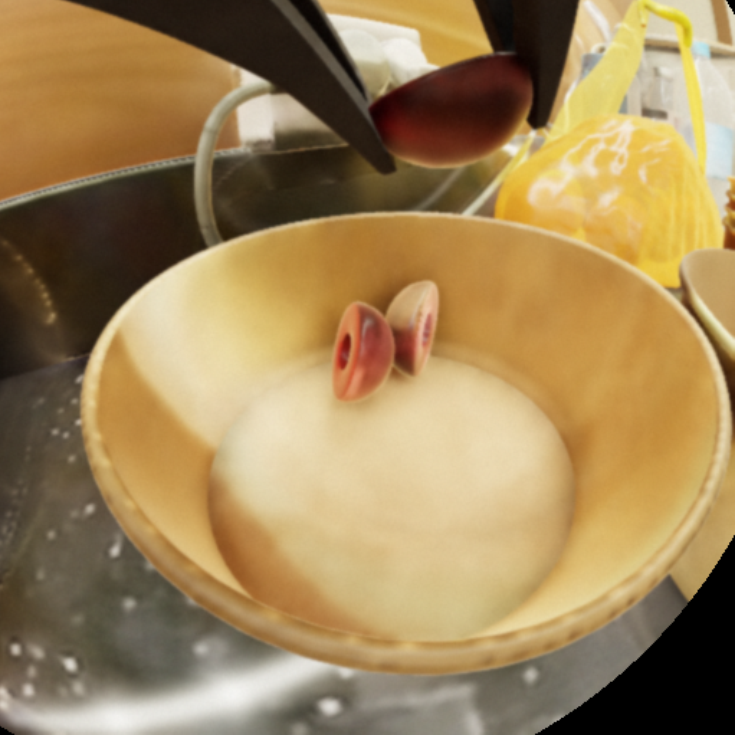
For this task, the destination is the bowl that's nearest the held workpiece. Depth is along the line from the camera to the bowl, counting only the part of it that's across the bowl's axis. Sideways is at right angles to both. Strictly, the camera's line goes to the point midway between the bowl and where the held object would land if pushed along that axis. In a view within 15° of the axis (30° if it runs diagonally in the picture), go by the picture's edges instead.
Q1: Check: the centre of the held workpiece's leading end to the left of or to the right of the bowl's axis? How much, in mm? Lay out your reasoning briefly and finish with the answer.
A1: Leading end at [472, 163], bowl at [419, 286]
Gap along the axis ≈ 26.7 mm
Pushed straight in, it lands at [466, 287]
Its miss has a component of 46.6 px to the right
Scale that way ≈ 4.42 px/mm
Offset = 46.6 / 4.42 = 10.5 mm
=> 10.5 mm right
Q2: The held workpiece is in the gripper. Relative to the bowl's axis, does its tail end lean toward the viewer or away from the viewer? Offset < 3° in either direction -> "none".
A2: Away
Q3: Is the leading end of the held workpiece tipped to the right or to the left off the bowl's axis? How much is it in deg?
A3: 20° right
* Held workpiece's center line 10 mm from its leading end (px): [454, 115]
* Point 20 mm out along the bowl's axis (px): [421, 195]
